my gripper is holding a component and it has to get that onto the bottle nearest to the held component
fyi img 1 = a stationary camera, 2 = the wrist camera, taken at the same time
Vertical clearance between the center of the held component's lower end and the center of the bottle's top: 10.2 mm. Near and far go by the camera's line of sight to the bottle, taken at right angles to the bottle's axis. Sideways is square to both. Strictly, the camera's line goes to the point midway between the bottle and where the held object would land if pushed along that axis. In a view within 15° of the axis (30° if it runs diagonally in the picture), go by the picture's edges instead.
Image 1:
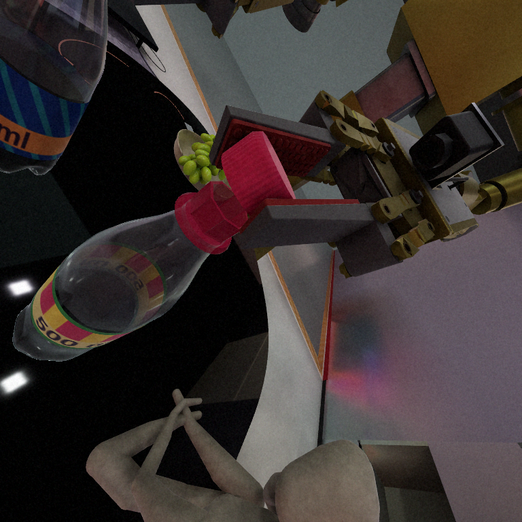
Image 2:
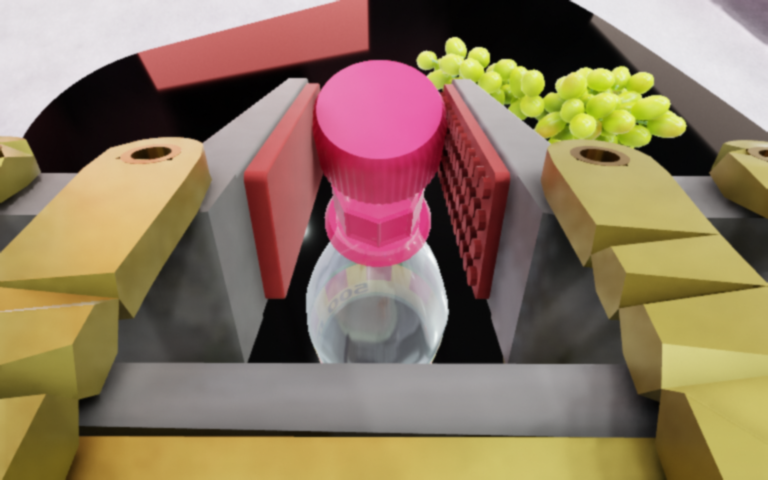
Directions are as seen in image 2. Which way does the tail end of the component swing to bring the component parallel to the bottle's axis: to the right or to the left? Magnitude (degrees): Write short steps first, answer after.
Leading end at (379, 151)
10 mm back along its center line: (379, 124)
If it were straight, that would be at (380, 121)
The difference has a component of 0.8 px to the left
At about 4.38 px/mm, that's 0.8 / 4.38 = 0.2 mm
Its tail end leans asin(0.2 / 10) = 1° that way, so its leading end points to the right
=> 1° right

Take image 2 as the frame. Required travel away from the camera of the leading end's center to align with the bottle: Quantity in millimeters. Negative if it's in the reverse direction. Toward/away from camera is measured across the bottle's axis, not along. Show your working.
Image 2: leading end at (379, 151), bottle at (378, 184)
Image 1: leading end at (245, 189), bottle at (231, 205)
Let g be the gap along the axis, d the offset away from image 2's camera, and s the offset to the right in image 2
s ≈ 0.2 mm
In image 2 it looks 8.2 mm out along the axis: 0.62 g + 0.79 d = 8.2
In image 1 it looks 8.4 mm out along the axis: 0.9 g - 0.36 d + 0.24 s = 8.4
Solving: g = 10.2 mm, d = 2.4 mm
=> -2.4

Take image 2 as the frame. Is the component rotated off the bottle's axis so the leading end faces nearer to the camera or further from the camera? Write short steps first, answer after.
If it were straight, the component would be seen about 42° from end-on
It's seen about 36° from end-on
Its tail end leans 42 - 36 = 6° nearer to the camera, so its leading end points further from the camera
=> Further
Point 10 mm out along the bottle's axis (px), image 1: (248, 192)
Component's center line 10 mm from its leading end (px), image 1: (266, 176)
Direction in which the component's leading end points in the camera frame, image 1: [-0.86, 0.38, 0.35]
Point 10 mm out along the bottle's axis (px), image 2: (378, 159)
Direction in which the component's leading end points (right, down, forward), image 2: [0.00, 0.41, 0.91]
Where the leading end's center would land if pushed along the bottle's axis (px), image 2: (379, 177)
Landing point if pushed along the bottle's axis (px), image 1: (227, 203)

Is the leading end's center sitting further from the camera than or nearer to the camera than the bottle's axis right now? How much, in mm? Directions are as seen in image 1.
1.9 mm nearer

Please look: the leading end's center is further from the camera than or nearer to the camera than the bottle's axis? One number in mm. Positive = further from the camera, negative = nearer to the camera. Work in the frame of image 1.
-1.9
